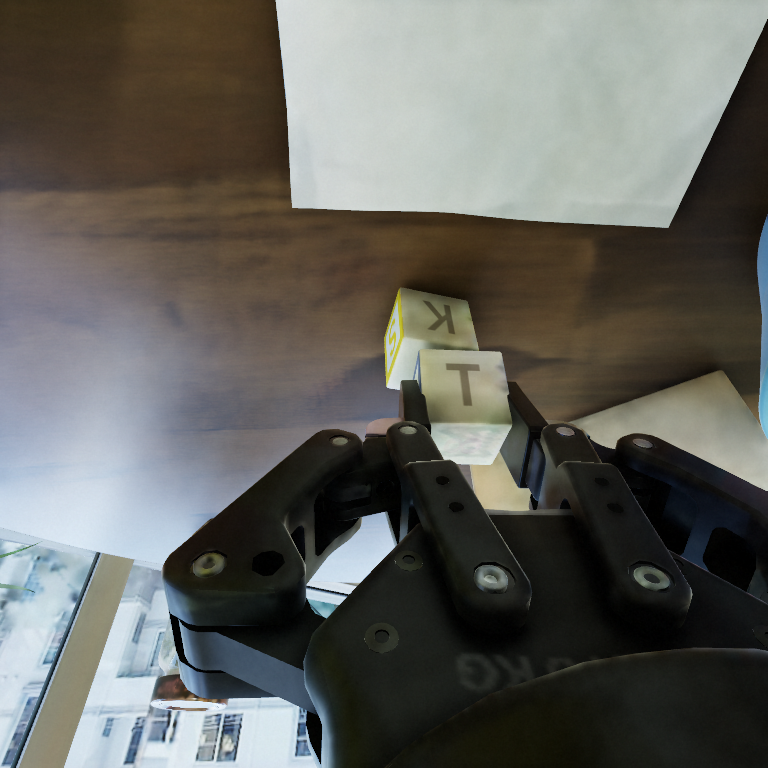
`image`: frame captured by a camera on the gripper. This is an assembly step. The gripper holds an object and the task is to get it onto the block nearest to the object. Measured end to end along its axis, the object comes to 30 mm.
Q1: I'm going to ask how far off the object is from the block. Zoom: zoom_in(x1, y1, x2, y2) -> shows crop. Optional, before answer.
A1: zoom_in(320, 250, 530, 460)
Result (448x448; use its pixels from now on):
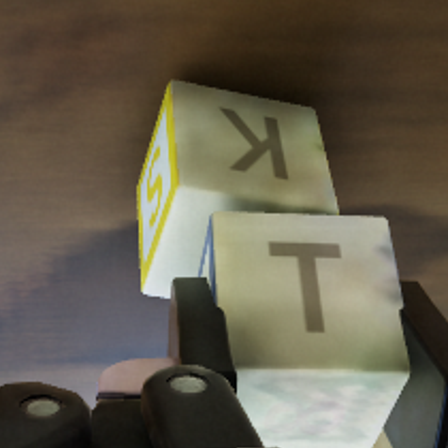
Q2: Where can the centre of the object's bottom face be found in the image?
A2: [282, 265]
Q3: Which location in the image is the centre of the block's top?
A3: [236, 257]
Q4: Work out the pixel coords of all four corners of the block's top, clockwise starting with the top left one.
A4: [177, 185], [343, 211], [287, 319], [138, 298]
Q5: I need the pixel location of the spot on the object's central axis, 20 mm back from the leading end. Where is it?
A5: [293, 361]
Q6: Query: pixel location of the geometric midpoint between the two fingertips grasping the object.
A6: [287, 330]
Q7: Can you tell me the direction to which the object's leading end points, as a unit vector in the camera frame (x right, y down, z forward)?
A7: [-0.01, -0.81, 0.58]
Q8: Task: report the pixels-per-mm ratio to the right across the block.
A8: 5.6
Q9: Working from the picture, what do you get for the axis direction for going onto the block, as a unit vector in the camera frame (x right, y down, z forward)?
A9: [-0.01, -0.75, 0.67]
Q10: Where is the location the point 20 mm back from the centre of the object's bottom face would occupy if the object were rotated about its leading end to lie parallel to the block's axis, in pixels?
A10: [295, 354]
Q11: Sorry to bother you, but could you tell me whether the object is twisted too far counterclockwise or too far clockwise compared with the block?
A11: Counterclockwise
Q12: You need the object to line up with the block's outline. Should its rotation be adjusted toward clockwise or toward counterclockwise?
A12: It should be adjusted toward clockwise.
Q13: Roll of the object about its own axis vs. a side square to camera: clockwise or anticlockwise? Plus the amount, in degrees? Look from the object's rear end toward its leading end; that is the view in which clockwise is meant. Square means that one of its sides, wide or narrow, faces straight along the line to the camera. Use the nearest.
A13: 15° clockwise
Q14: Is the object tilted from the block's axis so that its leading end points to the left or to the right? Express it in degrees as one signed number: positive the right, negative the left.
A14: 1
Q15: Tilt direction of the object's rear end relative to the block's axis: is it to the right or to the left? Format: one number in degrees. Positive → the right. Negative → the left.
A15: -1
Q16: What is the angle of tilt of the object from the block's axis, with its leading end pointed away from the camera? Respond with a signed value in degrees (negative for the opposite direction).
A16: -6
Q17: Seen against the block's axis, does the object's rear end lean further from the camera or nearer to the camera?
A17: further
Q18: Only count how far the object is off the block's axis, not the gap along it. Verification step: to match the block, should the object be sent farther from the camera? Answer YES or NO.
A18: NO
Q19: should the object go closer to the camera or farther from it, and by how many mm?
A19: closer to the camera, 1.6 mm
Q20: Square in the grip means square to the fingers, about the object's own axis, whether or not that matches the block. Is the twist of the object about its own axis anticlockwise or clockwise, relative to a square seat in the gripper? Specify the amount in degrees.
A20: 1° clockwise
